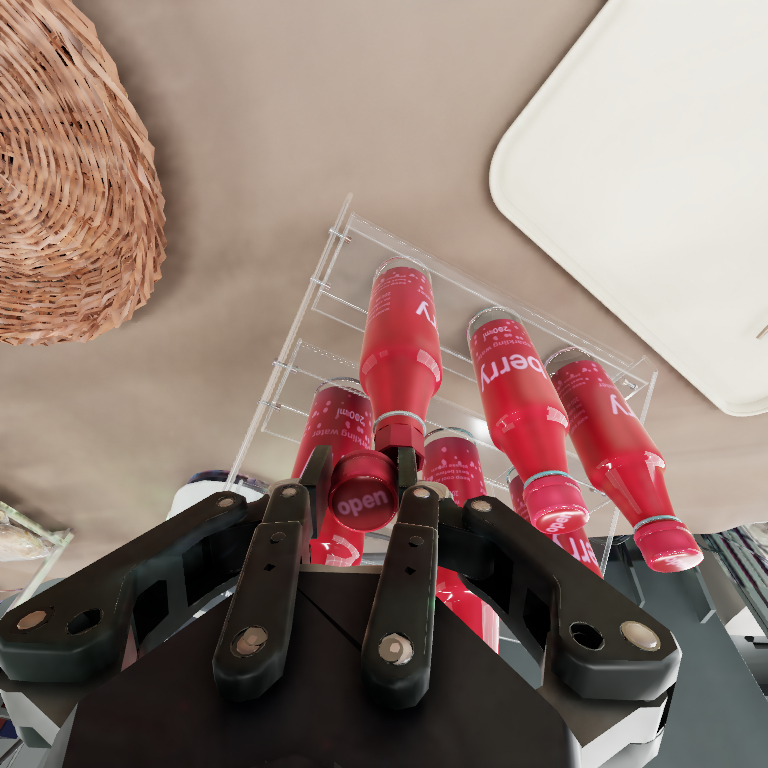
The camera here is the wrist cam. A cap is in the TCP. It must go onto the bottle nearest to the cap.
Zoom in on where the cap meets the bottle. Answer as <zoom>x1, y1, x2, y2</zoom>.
<zoom>280, 410, 470, 600</zoom>
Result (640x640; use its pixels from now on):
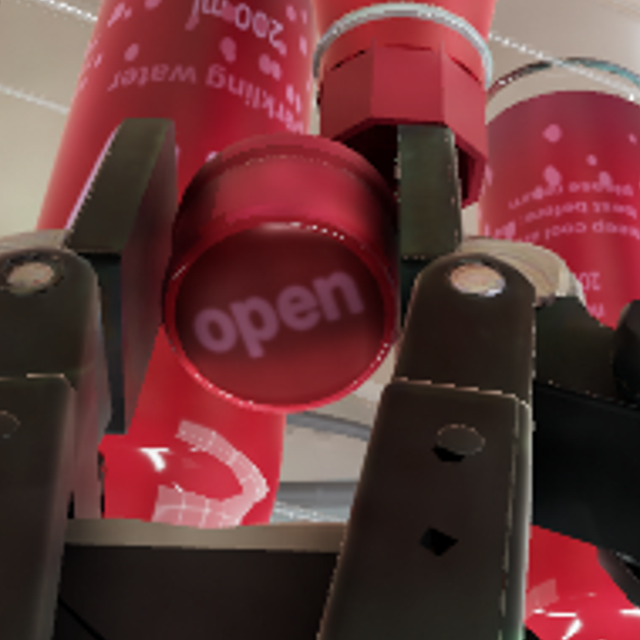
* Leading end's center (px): [288, 234]
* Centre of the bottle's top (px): [399, 173]
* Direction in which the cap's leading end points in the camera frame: [0.01, -0.30, 0.95]
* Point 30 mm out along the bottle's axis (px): [395, 383]
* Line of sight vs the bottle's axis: 52°
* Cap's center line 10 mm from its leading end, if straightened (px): [281, 303]
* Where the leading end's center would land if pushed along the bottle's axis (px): [295, 172]

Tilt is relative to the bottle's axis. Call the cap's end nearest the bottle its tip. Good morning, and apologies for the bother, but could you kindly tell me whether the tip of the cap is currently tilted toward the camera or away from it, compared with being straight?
Away

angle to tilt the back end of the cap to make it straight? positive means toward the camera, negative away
-23°

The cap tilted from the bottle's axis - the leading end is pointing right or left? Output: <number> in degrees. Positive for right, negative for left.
-1

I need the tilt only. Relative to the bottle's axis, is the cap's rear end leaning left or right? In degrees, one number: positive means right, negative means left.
1
